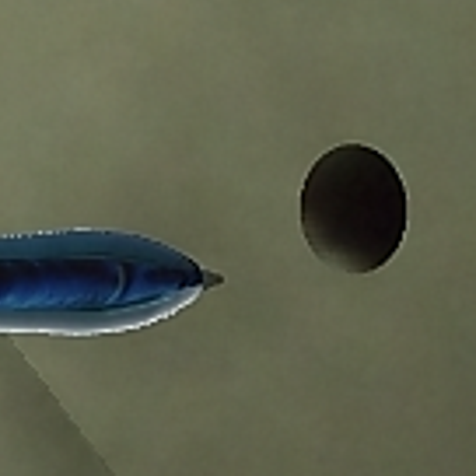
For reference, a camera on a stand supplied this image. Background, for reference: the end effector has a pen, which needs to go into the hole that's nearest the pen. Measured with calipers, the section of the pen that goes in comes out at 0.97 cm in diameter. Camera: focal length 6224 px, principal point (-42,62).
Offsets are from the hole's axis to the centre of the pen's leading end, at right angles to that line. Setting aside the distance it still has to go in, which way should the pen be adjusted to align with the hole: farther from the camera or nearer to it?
Nearer

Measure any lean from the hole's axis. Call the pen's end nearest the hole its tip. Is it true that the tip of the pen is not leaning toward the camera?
No

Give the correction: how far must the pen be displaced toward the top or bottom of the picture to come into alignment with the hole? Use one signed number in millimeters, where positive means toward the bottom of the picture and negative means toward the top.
-6.4 mm
